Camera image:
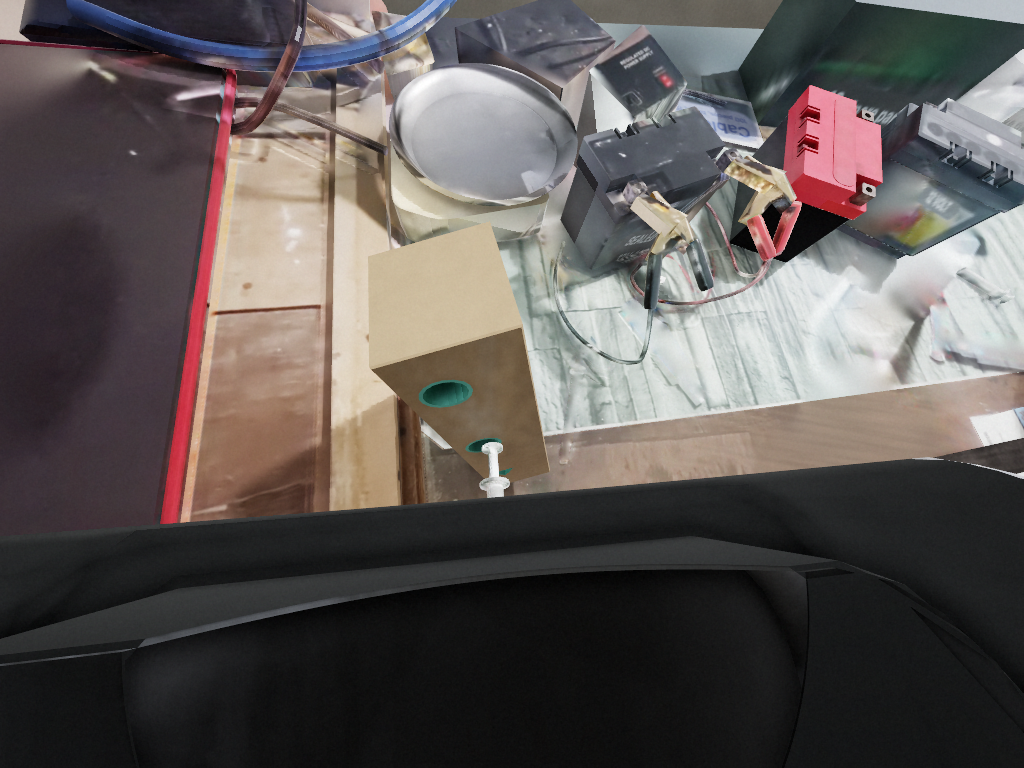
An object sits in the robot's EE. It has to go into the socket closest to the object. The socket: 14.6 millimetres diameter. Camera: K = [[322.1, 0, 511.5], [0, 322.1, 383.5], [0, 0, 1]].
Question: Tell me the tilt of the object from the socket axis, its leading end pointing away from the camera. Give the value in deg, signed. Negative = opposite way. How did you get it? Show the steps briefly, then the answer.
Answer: If it were straight, the object would be seen about 71° from end-on
It's seen about 63° from end-on
Its back end leans 71 - 63 = 8° toward the camera, so its leading end points away from the camera
So: 8

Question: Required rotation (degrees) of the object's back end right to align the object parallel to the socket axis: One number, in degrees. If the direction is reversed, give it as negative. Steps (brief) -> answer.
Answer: Leading end at [492, 447]
20 mm back along its center line: [494, 488]
If it were straight, that would be at [501, 489]
The difference has a component of 6.0 px left
At about 2.29 px/mm, that's 6.0 / 2.29 = 2.6 mm
Its back end leans asin(2.6 / 20) = 7° that way, so its leading end points right
So: 7
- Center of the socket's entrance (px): [483, 445]
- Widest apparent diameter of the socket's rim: 31 px
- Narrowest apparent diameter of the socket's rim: 11 px
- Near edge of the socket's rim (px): [482, 439]
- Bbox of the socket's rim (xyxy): [468, 438, 498, 451]
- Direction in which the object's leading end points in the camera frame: [-0.09, -0.78, 0.61]
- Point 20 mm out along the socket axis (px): [491, 487]
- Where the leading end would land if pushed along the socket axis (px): [491, 443]
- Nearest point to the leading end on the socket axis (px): [484, 449]
